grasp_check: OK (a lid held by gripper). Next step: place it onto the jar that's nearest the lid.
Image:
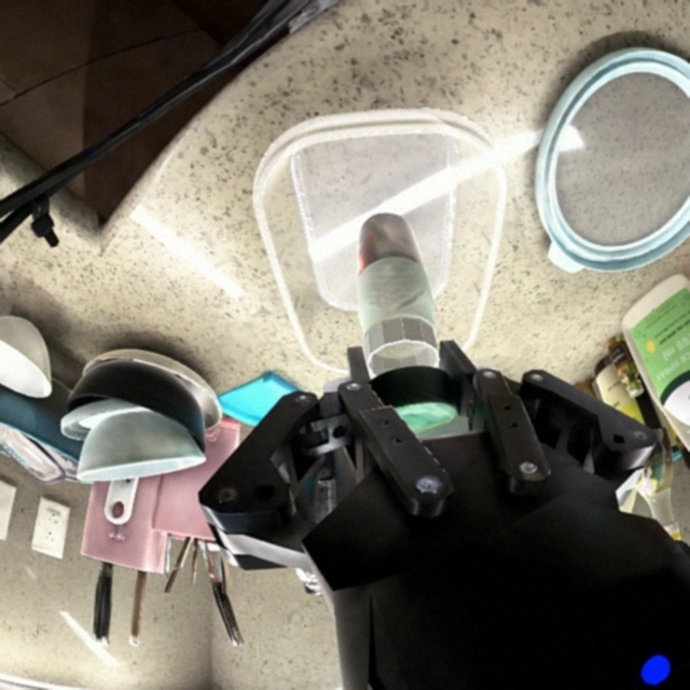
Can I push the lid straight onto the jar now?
Not yet. Tilt the lid's tail end 2 degrees to the left and 5 degrees toward the viewer, pivoting on its leading end. Then push it straight on.
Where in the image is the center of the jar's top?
(403, 362)
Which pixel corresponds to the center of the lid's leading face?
(406, 387)
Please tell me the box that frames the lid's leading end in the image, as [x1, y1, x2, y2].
[362, 364, 449, 405]
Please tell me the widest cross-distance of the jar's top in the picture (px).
73 px
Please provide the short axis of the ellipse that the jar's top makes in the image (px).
41 px
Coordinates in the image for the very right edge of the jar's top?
(439, 357)
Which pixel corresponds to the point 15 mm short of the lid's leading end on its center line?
(411, 417)
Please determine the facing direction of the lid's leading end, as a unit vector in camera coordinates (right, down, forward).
[-0.07, -0.84, 0.54]
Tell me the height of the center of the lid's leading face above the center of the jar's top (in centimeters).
1.3 cm
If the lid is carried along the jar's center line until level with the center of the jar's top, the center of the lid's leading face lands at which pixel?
(403, 363)
